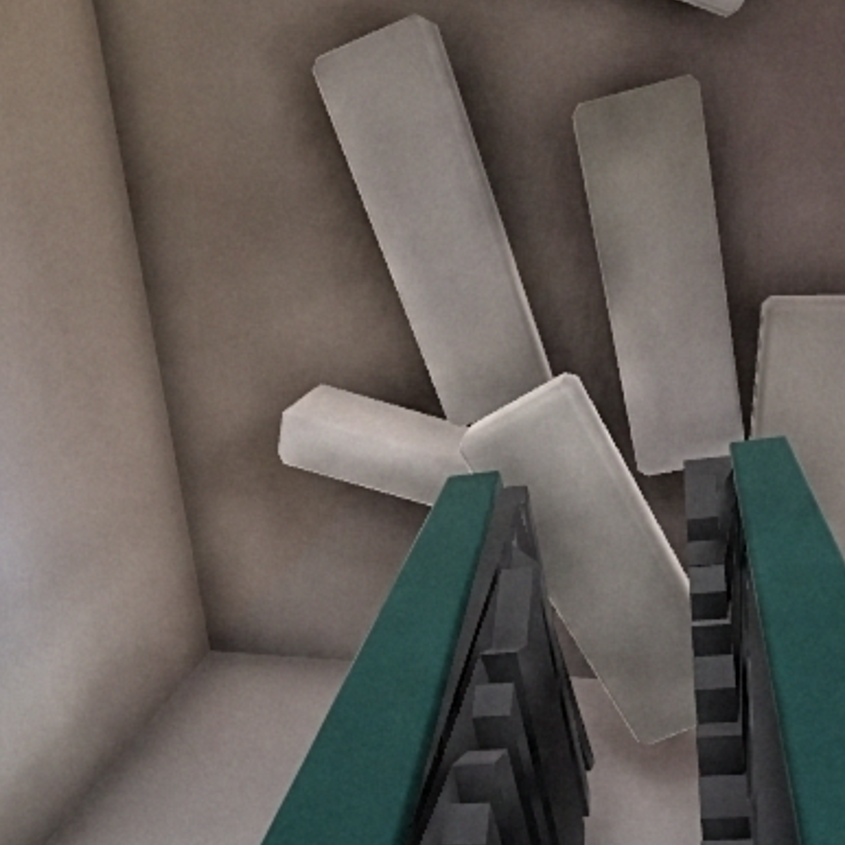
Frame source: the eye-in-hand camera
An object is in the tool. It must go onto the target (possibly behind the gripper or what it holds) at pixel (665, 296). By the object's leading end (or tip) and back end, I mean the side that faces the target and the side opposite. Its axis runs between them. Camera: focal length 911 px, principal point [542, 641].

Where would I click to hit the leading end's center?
[611, 558]
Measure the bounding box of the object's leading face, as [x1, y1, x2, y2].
[465, 365, 743, 717]
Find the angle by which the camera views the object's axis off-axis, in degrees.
24°
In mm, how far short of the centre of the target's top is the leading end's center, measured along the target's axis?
Hard to tell when looking along the axis: probably 5 to 16 mm. A look from the side would help.
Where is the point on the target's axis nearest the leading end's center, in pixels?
[667, 320]
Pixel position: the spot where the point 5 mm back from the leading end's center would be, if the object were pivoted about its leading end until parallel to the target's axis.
[609, 583]
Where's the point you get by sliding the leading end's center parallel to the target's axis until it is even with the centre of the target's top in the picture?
[616, 510]
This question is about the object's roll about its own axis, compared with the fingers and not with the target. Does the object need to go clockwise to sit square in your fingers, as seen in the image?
Yes
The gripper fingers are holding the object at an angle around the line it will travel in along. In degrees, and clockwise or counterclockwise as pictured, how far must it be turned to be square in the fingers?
21 degrees, clockwise
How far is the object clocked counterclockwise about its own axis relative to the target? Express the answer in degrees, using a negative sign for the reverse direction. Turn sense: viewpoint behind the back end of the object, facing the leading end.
17
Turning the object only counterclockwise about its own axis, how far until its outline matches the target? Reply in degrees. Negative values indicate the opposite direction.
-17
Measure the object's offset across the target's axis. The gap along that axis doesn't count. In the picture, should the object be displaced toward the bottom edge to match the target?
No
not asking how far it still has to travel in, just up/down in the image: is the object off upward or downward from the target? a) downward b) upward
a
